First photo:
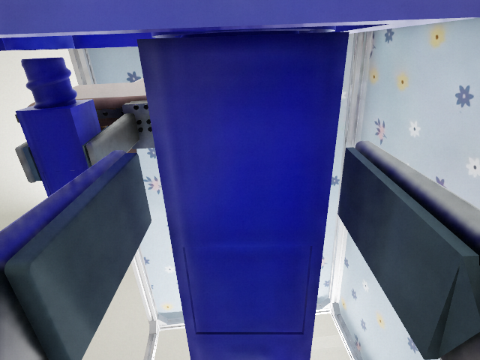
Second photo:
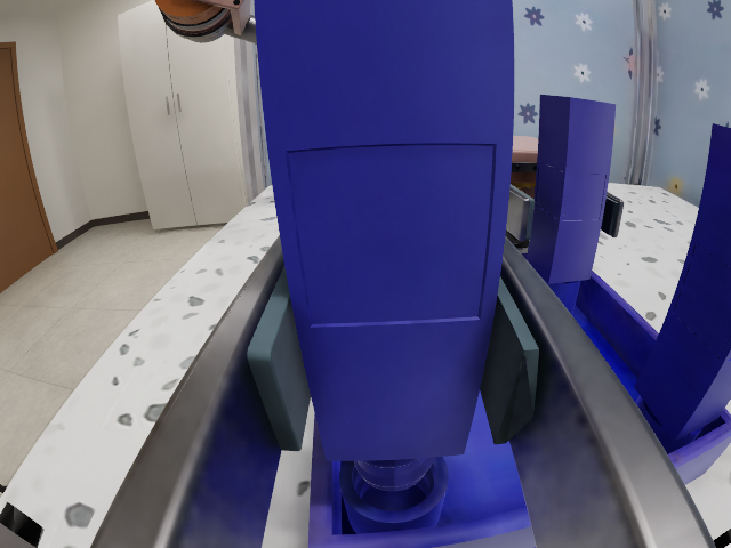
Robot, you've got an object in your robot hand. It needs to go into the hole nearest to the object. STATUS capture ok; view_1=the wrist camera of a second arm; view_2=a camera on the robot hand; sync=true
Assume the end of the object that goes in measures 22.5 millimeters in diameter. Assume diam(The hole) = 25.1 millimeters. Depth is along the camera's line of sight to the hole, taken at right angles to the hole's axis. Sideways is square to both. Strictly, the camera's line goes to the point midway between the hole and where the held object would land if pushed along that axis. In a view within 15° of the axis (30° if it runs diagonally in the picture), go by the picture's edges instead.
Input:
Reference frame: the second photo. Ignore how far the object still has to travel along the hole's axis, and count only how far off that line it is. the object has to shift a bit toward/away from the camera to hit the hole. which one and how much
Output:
toward, 2 mm
